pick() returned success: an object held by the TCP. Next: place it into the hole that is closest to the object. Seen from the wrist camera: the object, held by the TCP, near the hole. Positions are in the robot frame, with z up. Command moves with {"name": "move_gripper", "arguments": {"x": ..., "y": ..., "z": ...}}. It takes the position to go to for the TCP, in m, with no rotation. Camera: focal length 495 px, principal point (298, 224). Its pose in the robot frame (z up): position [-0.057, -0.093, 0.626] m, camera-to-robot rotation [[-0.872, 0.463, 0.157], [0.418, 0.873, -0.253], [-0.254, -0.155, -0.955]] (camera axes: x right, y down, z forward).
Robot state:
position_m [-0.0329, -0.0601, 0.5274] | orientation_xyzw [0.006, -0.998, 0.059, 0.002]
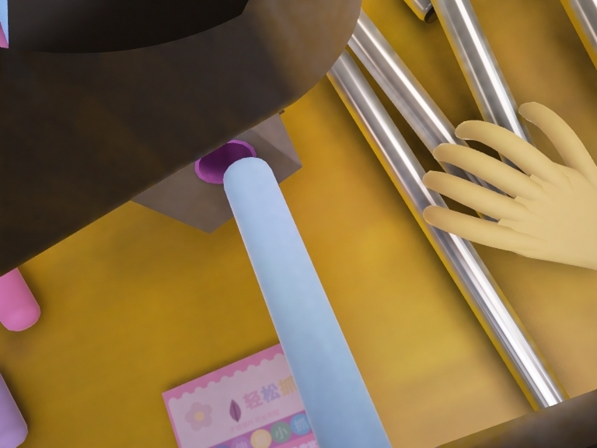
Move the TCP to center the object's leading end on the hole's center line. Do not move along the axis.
{"name": "move_gripper", "arguments": {"x": -0.0293, "y": -0.0605, "z": 0.5286}}
